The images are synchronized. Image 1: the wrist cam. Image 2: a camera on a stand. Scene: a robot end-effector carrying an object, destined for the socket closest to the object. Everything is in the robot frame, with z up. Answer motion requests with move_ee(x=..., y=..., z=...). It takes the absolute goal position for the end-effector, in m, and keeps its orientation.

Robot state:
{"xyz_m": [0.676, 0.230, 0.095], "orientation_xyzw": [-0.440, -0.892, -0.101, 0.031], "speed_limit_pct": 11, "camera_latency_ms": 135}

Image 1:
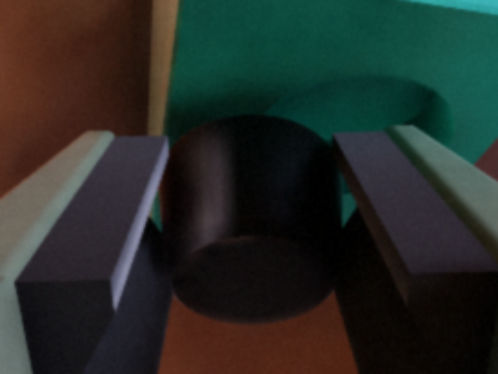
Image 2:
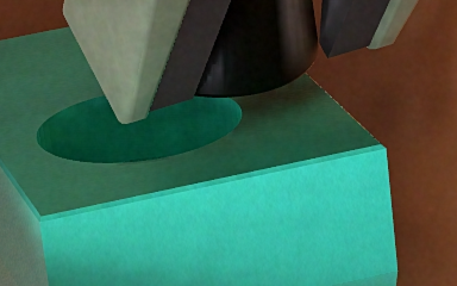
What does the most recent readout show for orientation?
[-0.440, -0.892, -0.101, 0.031]
